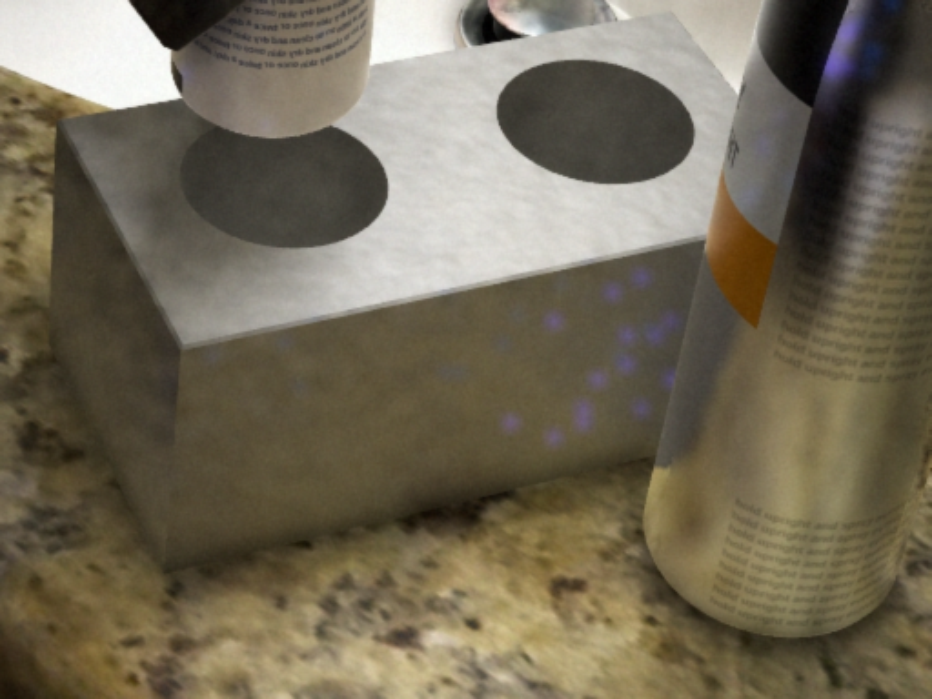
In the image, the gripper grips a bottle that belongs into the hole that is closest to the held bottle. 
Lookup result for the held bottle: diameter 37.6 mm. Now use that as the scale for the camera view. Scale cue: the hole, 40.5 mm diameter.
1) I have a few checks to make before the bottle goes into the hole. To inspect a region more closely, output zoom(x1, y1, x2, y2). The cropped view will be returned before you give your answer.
zoom(50, 0, 440, 390)
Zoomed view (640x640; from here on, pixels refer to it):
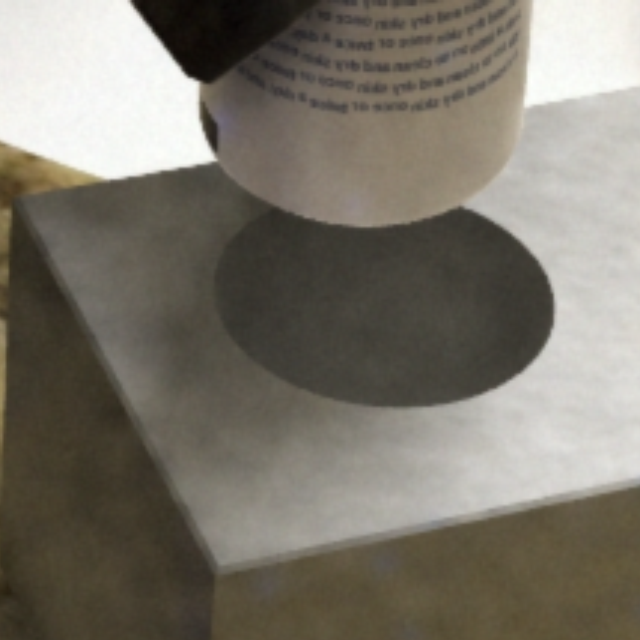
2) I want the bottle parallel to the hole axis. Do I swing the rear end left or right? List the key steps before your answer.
Leading end at [359, 134]
10 mm back along its center line: [363, 66]
If it were straight, that would be at [366, 64]
The difference has a component of 2.9 px left
At about 8.74 px/mm, that's 2.9 / 8.74 = 0.3 mm
Its rear end leans asin(0.3 / 10) = 2° that way, so its leading end points right
Answer: Right
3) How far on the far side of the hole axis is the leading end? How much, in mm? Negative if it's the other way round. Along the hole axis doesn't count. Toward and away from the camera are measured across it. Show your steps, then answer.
Leading end at [359, 134], hole at [384, 295]
Gap along the axis ≈ 20.0 mm
Pushed straight in, it lands at [347, 269]
Its miss has a component of 22.7 px to the far side
Scale that way ≈ 5.33 px/mm
Offset = 22.7 / 5.33 = 4.3 mm
Answer: 4.3
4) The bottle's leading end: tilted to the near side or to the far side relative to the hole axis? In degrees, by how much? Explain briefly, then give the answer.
If it were straight, the bottle would be seen about 53° from end-on
It's seen about 50° from end-on
Its rear end leans 53 - 50 = 3° to the near side, so its leading end points to the far side
Answer: Far side, 3°
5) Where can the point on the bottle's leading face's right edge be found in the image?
[512, 146]
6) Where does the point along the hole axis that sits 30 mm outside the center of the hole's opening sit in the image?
[405, 91]
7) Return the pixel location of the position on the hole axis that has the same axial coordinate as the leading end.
[398, 161]
